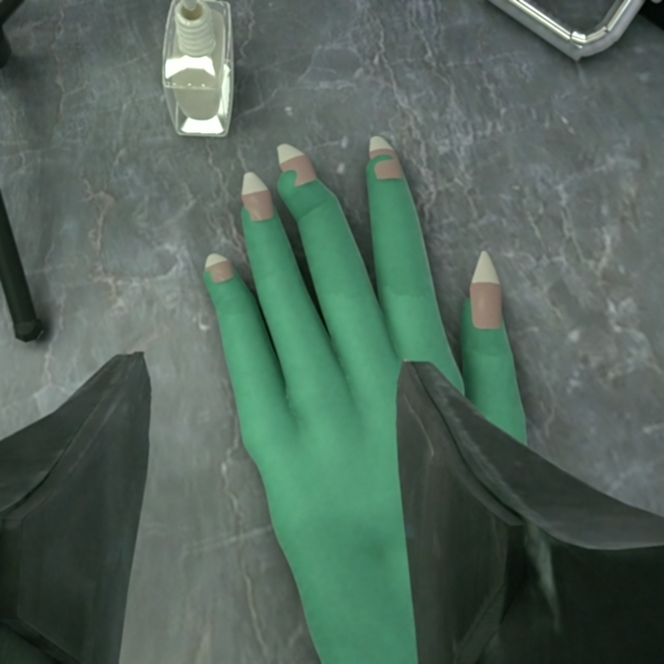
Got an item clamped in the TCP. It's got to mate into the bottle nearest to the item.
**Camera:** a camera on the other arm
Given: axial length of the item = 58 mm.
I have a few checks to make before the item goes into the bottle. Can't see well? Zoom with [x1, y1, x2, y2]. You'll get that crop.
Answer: [140, 0, 240, 100]
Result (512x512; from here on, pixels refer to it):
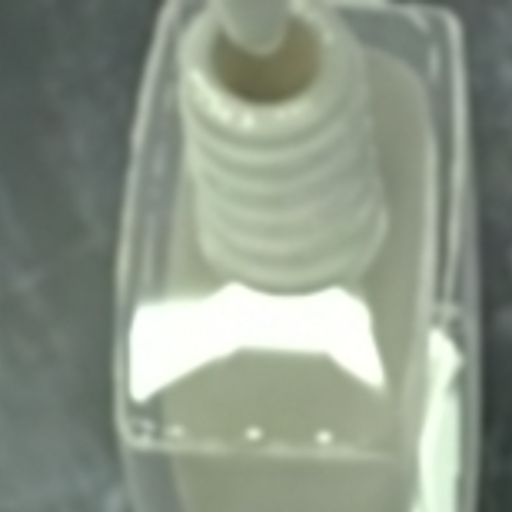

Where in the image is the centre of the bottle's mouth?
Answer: (266, 56)

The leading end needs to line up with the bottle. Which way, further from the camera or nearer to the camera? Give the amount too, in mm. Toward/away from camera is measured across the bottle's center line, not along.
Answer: nearer, 0.3 mm

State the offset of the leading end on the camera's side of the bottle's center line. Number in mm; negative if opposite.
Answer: -0.3

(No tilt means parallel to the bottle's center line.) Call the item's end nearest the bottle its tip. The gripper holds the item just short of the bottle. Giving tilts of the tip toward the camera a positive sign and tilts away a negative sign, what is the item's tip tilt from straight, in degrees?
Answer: -7.2°

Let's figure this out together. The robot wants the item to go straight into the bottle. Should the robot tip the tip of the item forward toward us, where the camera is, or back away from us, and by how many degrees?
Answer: Forward toward us, 7.2 degrees.

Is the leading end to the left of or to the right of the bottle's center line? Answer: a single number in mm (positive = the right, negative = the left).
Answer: 0.3

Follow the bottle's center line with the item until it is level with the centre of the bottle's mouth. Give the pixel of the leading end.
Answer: (269, 51)

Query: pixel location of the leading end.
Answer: (267, 37)

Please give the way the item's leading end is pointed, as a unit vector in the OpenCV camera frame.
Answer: [0.02, 0.14, 0.99]
